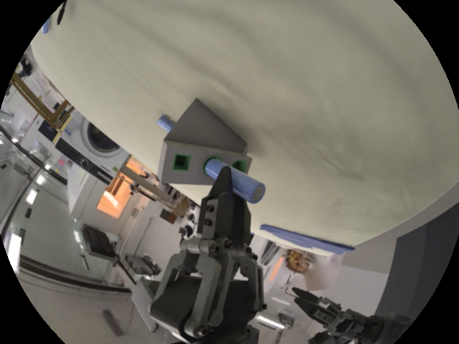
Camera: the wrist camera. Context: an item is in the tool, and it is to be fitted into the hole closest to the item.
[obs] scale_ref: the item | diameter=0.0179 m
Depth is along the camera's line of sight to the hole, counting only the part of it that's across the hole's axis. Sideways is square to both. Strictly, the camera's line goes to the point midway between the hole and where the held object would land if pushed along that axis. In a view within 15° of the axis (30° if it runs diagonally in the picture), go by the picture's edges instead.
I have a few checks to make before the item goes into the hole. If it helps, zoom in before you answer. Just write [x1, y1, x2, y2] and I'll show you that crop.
[160, 130, 260, 230]
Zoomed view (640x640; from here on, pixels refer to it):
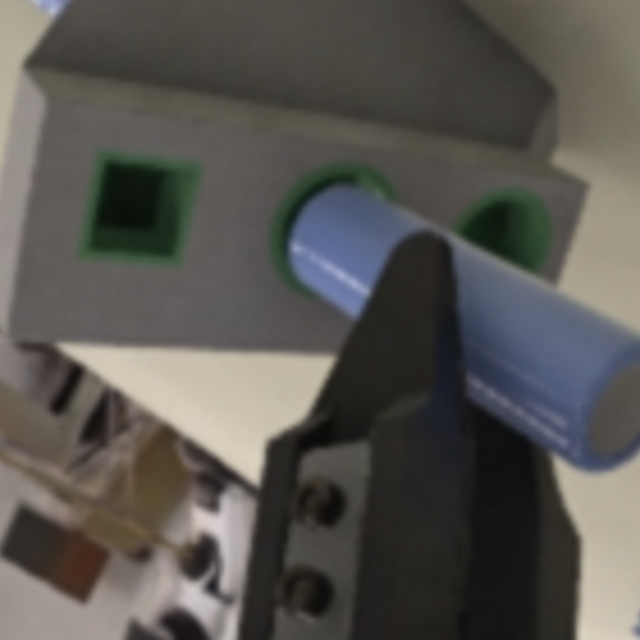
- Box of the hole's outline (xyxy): [282, 174, 389, 286]
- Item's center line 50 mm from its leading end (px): (542, 360)
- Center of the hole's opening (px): (337, 231)
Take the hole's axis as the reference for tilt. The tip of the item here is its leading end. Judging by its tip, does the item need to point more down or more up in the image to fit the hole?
up
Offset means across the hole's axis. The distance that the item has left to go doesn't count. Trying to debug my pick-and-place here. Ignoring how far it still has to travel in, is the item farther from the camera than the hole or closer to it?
Closer
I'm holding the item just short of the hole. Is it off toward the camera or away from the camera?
It's off toward the camera.
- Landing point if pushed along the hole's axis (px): (316, 222)
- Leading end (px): (334, 236)
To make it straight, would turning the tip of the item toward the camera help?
No
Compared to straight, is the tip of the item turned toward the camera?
Yes
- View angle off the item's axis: 38°
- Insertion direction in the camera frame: [-0.52, -0.38, 0.77]
